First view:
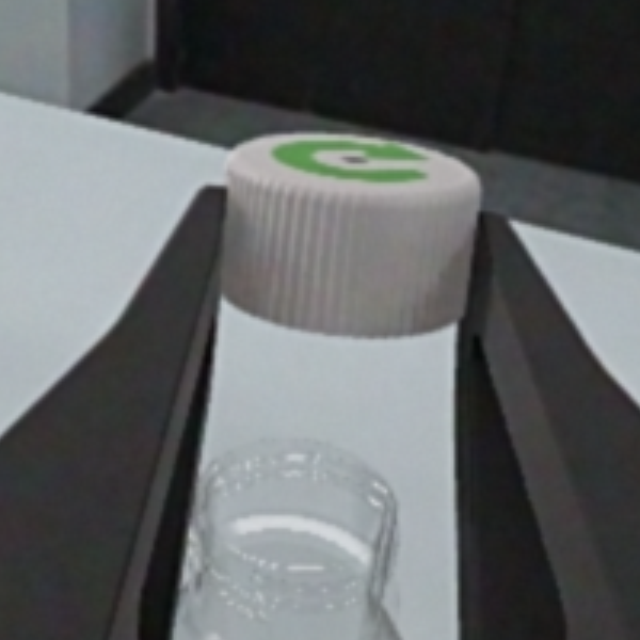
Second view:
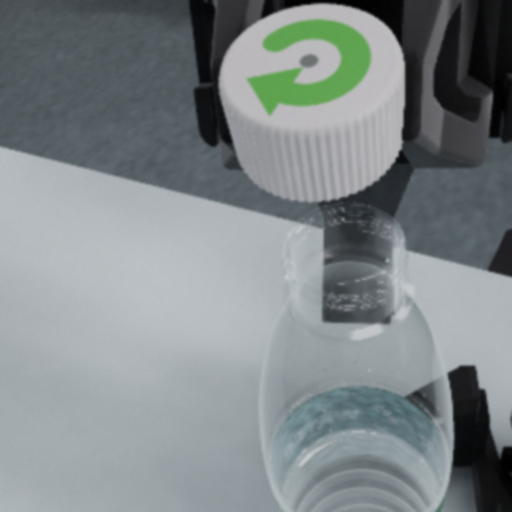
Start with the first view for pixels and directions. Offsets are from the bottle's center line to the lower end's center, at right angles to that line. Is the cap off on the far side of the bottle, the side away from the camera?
Yes

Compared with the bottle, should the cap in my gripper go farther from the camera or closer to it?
It should go closer to the camera.

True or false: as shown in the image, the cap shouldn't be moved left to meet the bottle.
False

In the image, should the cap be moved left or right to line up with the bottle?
Left

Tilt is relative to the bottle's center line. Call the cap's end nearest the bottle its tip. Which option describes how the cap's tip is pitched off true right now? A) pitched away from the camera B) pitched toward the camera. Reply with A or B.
B

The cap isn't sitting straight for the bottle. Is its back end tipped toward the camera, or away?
Away

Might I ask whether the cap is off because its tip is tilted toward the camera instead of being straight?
Yes
